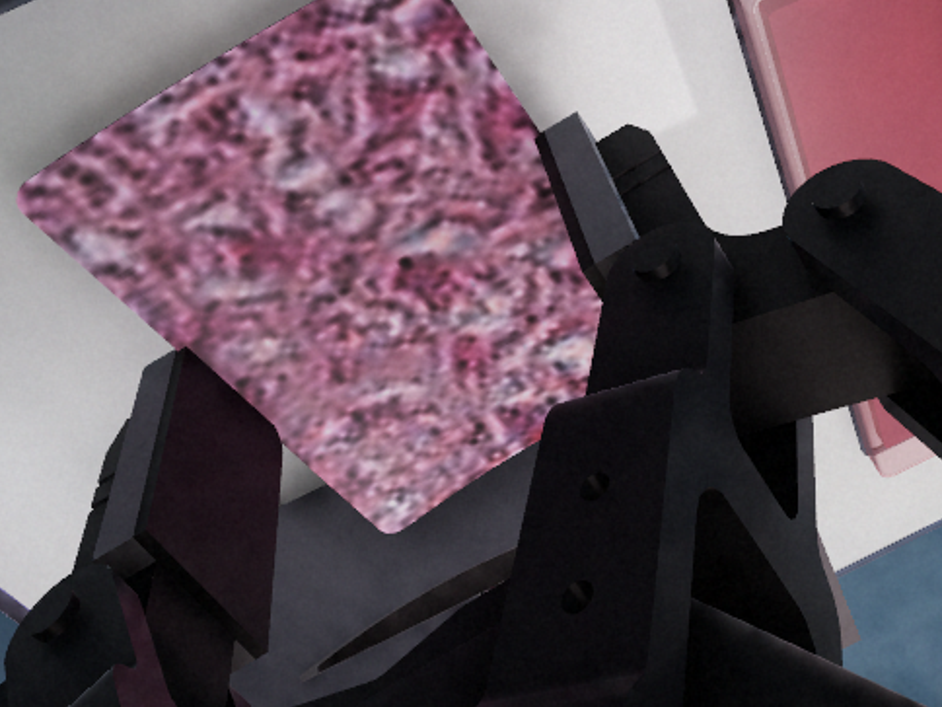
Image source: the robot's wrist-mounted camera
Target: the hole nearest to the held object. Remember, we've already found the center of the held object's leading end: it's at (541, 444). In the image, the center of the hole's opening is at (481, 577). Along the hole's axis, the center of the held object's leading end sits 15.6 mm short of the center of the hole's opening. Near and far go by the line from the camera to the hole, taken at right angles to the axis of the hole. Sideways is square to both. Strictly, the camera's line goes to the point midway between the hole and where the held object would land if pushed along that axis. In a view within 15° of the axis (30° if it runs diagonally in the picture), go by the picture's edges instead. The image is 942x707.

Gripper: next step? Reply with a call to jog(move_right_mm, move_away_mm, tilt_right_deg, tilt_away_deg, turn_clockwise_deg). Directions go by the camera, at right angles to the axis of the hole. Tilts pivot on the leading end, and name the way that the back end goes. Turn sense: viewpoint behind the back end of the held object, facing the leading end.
jog(-18.9, -0.7, 6, -4, 0)

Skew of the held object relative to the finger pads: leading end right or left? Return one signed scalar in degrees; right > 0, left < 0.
0

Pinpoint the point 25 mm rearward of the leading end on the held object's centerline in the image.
(462, 355)

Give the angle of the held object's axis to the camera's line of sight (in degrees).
42°

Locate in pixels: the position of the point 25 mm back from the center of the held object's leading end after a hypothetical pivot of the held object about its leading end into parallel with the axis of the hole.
(482, 351)

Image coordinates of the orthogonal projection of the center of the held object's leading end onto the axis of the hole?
(443, 529)

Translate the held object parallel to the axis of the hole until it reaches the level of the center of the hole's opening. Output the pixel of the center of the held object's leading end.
(573, 496)
